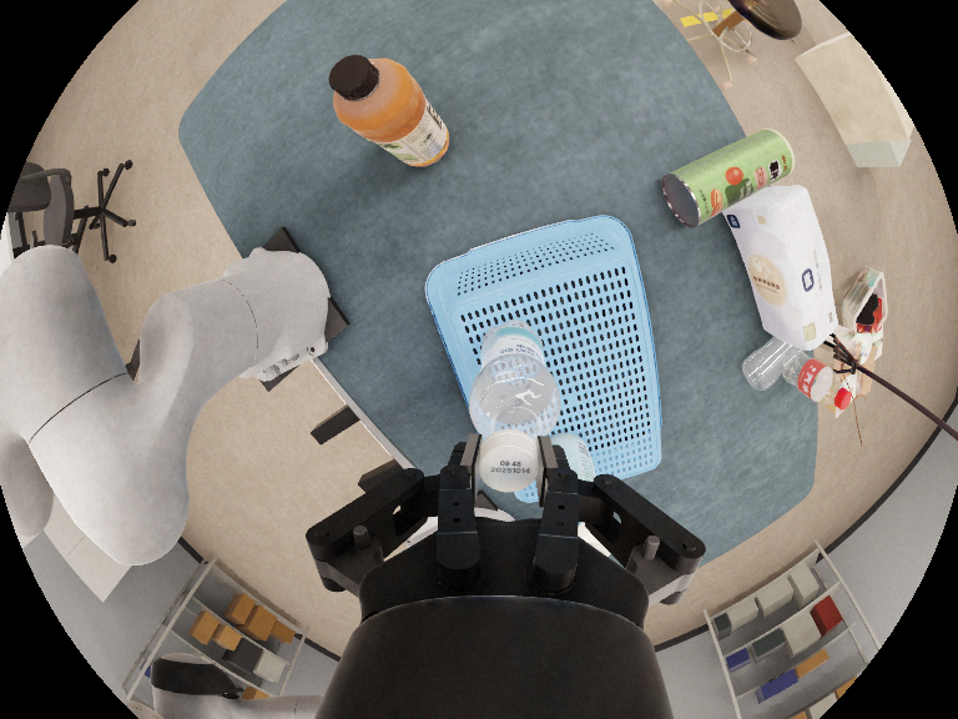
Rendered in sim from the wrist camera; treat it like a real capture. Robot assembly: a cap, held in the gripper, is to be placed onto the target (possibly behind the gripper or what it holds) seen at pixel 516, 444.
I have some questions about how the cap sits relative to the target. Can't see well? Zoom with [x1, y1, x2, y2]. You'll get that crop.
[420, 380, 550, 510]
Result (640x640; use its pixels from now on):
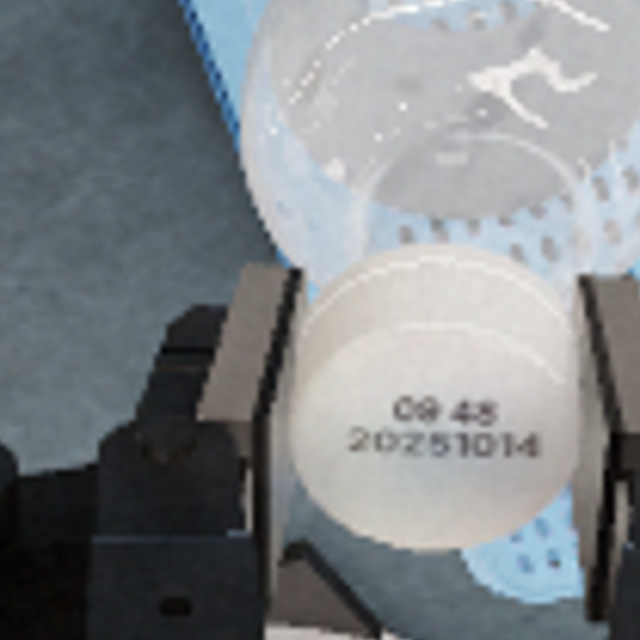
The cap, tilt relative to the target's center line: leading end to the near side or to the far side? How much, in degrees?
far side, 2.7 deg
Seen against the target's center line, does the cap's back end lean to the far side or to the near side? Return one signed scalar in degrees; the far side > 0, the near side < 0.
-2.7
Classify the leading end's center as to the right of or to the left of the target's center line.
left
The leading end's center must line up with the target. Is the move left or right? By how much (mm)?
right, 4.2 mm
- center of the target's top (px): (474, 319)
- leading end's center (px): (436, 363)
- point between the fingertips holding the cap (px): (436, 373)
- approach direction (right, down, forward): [0.07, -0.36, 0.93]
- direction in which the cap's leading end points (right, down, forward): [0.08, -0.32, 0.94]
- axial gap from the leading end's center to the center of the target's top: 8.7 mm
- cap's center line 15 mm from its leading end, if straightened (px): (436, 453)
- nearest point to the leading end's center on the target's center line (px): (476, 366)
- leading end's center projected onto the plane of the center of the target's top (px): (436, 316)
